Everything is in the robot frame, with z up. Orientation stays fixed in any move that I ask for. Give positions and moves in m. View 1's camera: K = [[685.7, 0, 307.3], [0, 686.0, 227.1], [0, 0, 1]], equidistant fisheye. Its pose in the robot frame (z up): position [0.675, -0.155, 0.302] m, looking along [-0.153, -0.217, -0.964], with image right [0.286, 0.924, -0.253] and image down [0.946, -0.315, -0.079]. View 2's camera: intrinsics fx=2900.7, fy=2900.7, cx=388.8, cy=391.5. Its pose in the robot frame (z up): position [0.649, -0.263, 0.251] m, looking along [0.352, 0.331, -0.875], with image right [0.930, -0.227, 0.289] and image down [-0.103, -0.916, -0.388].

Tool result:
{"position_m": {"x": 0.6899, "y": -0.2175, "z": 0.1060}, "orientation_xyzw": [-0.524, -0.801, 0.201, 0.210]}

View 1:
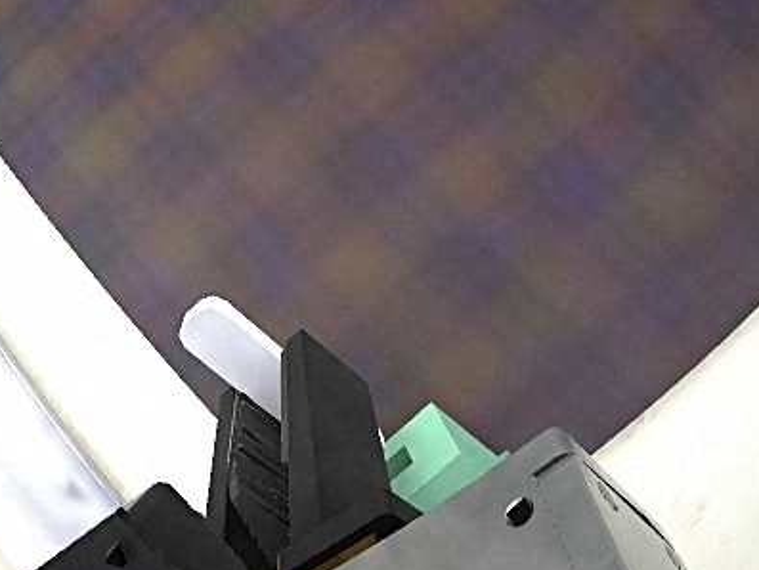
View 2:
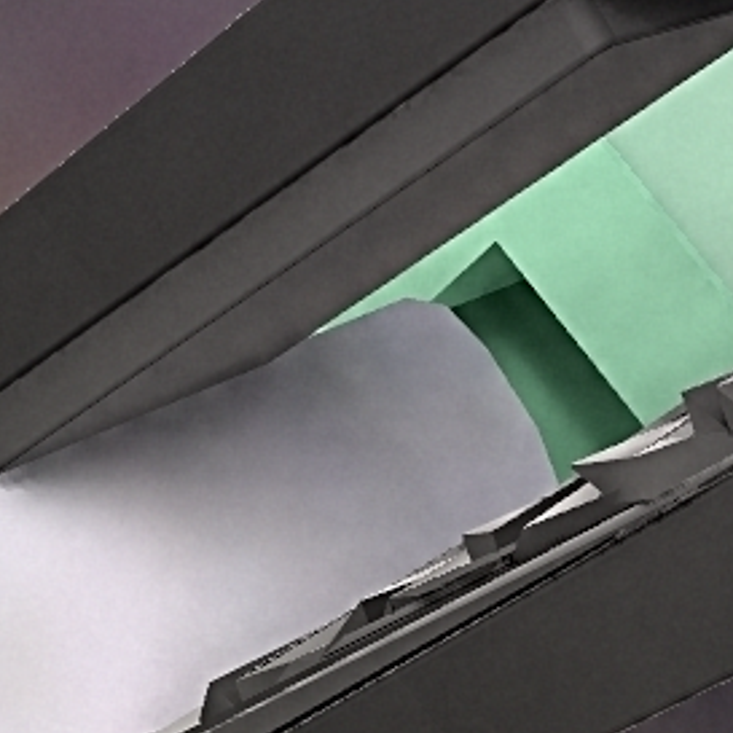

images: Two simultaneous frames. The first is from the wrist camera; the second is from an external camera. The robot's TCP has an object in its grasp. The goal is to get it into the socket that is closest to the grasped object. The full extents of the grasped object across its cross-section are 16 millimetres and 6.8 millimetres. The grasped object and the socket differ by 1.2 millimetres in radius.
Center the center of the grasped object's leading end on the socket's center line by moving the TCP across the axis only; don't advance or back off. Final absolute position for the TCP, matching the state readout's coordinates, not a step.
{"x": 0.6903, "y": -0.2179, "z": 0.1063}
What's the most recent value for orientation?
[-0.524, -0.801, 0.201, 0.210]
